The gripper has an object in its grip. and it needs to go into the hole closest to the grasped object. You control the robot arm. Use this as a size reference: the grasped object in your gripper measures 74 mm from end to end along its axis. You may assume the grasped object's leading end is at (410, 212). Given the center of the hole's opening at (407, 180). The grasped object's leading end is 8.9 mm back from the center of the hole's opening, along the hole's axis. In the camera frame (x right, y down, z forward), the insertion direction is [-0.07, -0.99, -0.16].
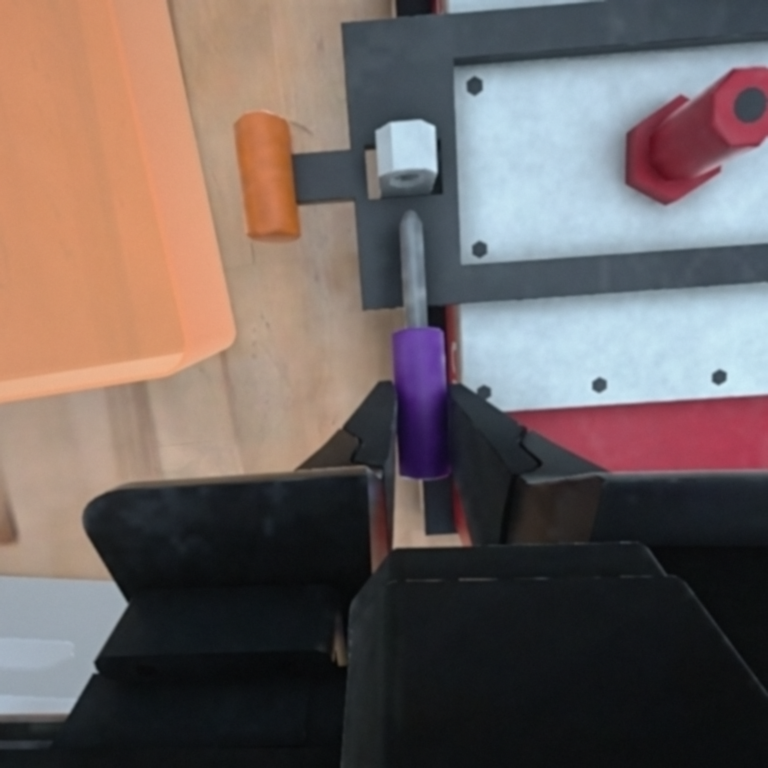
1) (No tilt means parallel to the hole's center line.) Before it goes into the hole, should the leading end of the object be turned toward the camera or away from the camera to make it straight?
toward
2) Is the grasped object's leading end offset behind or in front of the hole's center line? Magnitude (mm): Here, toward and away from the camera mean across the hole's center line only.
In front, 2 mm
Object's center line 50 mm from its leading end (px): (419, 388)
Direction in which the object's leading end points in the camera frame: [-0.05, -1.00, 0.05]
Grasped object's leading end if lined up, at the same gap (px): (409, 213)
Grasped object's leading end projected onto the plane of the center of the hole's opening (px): (408, 178)
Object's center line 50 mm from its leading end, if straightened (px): (419, 385)
